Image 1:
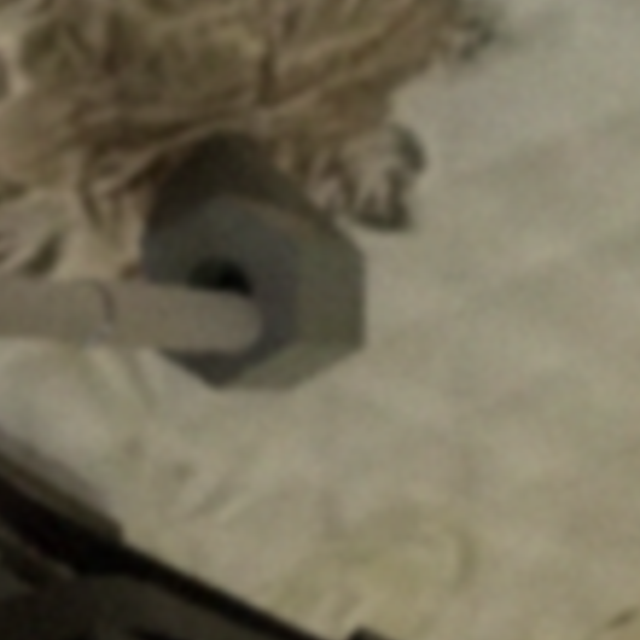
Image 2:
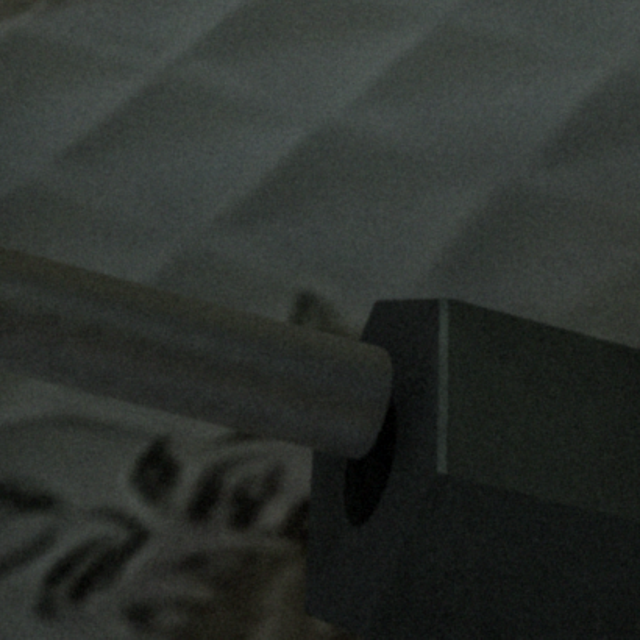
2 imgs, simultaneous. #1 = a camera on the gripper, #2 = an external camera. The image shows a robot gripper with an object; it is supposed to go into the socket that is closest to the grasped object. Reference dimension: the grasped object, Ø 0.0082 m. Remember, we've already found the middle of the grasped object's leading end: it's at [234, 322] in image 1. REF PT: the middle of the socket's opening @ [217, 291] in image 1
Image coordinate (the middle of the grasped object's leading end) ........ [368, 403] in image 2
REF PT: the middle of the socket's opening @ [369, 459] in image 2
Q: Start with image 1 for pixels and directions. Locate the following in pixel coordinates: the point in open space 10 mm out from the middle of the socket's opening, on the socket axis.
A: [190, 288]
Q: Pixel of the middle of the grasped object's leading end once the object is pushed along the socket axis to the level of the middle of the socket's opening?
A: [241, 323]
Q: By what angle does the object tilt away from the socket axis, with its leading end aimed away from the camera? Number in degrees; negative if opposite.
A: 0
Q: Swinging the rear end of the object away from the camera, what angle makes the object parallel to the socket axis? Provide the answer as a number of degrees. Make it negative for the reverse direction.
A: 0
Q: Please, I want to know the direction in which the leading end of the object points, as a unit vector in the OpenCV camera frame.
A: [0.41, 0.07, 0.91]
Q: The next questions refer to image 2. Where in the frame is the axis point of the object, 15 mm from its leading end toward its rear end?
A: [174, 353]
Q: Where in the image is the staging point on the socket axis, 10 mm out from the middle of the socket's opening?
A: [244, 428]
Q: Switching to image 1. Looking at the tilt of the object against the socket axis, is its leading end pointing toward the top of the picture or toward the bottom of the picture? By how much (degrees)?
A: 0°
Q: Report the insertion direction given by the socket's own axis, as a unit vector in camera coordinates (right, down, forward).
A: [0.42, 0.07, 0.91]
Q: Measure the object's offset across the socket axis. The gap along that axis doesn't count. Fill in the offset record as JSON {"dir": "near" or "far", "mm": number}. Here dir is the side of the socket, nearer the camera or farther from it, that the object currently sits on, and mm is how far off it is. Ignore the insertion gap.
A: {"dir": "near", "mm": 4.2}
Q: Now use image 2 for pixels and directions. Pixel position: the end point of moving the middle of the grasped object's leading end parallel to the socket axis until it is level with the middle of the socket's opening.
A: [401, 411]
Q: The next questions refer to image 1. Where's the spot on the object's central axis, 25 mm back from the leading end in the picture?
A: [164, 317]
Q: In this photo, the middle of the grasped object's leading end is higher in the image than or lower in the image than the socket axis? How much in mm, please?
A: 4.1 mm lower
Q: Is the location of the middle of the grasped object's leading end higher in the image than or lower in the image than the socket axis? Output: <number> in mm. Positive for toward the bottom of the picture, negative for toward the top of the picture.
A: 4.1
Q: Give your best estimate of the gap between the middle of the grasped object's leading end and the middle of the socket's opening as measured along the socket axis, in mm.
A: 2.6
